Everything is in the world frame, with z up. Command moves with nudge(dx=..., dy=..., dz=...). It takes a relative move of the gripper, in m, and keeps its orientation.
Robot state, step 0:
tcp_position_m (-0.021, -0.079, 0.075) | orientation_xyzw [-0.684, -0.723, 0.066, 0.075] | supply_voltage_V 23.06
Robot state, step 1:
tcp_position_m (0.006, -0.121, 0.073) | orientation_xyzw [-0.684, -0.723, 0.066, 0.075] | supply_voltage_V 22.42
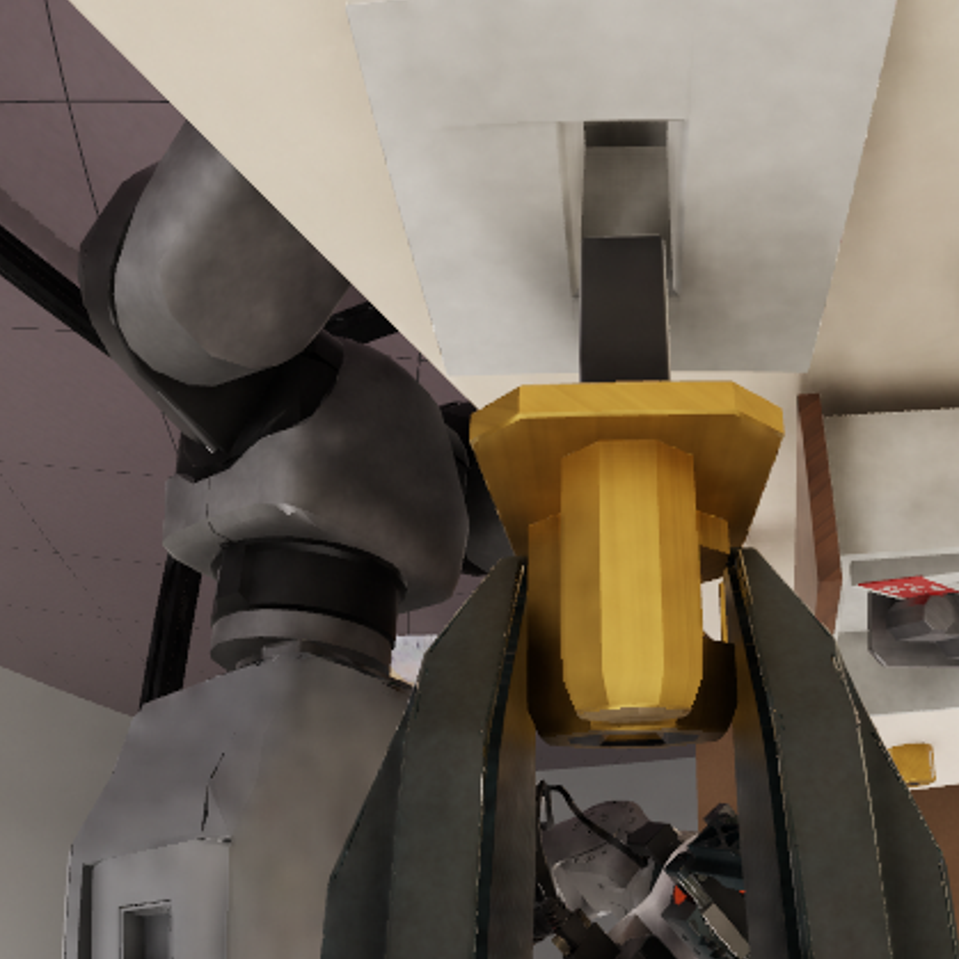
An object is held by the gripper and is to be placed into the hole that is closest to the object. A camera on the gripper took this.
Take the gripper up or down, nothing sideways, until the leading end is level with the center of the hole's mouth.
nudge(dx=0.000, dy=0.000, dz=-0.004)
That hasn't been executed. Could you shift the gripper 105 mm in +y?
nudge(dx=0.000, dy=0.105, dz=0.000)
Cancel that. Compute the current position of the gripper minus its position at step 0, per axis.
(0.027, -0.042, -0.002)
